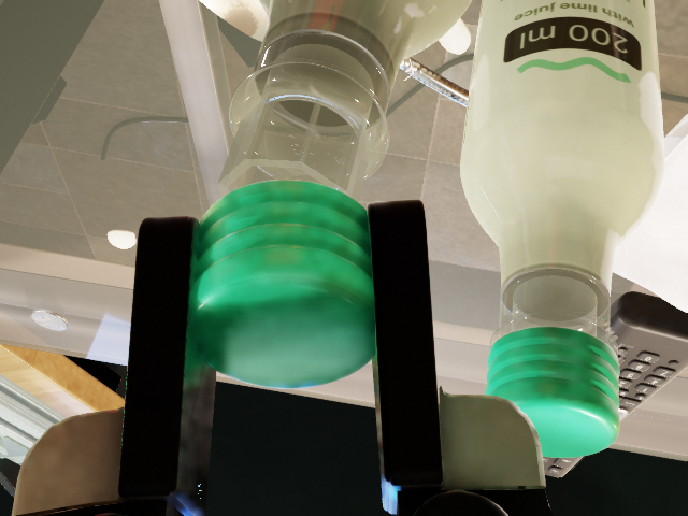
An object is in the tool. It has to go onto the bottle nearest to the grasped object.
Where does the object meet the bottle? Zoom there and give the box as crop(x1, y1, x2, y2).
crop(150, 110, 480, 440)
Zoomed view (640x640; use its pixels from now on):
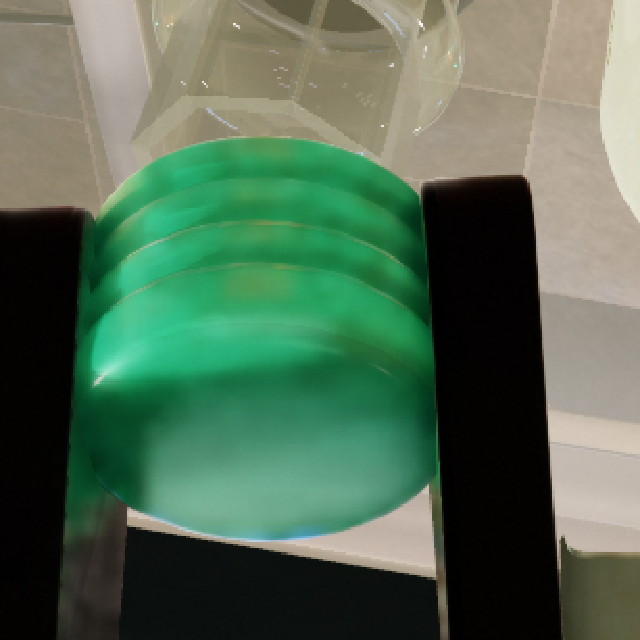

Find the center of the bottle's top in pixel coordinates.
(262, 186)

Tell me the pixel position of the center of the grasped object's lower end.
(269, 257)

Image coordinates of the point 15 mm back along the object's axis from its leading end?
(262, 425)

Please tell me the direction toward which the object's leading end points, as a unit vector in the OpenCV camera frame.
[-0.02, -0.76, 0.65]

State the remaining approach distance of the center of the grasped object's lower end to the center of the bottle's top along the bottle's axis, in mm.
6 mm

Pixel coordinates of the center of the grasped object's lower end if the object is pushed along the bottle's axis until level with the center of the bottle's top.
(288, 190)

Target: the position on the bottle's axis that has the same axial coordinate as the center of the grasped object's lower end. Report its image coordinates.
(242, 252)

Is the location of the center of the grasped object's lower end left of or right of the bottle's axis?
right

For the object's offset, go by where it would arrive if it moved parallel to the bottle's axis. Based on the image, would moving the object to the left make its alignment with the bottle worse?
No

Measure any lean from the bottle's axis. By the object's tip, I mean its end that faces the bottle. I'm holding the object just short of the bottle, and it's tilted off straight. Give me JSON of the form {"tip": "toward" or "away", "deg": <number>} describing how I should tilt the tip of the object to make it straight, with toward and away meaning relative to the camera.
{"tip": "toward", "deg": 8}

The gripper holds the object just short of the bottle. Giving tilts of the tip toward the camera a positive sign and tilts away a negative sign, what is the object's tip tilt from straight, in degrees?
-8°

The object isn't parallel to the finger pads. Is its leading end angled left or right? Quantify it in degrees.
right, 2°

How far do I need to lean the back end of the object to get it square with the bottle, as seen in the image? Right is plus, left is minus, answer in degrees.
-10°

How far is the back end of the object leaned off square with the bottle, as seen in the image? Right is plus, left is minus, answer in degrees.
10°
